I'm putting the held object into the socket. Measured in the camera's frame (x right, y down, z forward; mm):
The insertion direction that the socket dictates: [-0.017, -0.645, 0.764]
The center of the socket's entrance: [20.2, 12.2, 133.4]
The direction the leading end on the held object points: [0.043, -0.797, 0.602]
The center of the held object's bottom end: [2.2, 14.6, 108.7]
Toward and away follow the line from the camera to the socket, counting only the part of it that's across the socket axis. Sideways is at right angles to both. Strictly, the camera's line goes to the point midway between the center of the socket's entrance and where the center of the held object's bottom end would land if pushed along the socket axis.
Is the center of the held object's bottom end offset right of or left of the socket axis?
Left
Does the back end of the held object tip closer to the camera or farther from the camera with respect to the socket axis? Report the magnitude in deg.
Farther, 12.2 degrees
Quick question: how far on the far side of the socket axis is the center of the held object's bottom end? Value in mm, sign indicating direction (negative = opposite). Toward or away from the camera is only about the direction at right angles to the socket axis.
-16.5
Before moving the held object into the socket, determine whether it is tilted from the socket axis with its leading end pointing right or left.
Right
